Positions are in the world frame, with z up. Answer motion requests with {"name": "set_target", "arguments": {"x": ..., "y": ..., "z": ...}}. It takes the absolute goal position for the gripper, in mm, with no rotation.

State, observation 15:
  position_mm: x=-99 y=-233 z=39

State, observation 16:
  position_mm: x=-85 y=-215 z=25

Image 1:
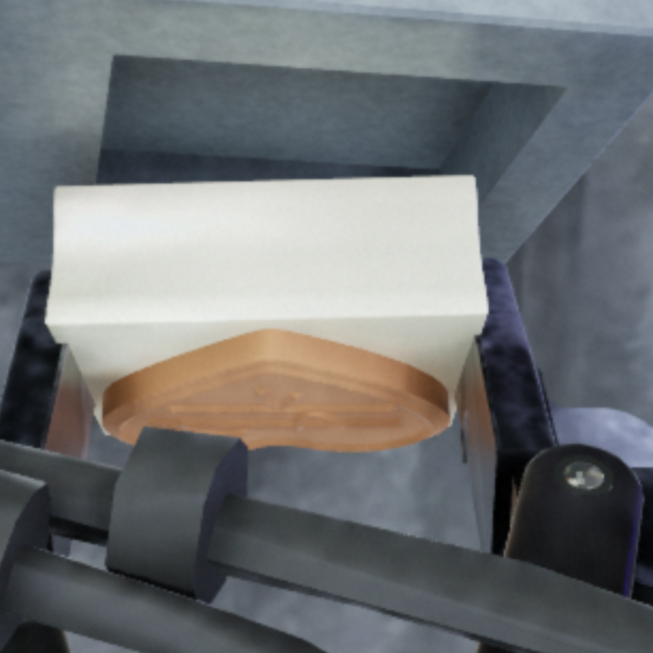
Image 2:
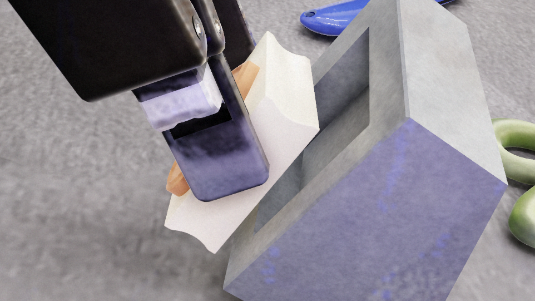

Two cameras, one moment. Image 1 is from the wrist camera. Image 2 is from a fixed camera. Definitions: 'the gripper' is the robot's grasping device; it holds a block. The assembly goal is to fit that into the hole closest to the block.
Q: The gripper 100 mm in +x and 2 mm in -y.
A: {"name": "set_target", "arguments": {"x": 15, "y": -217, "z": 25}}
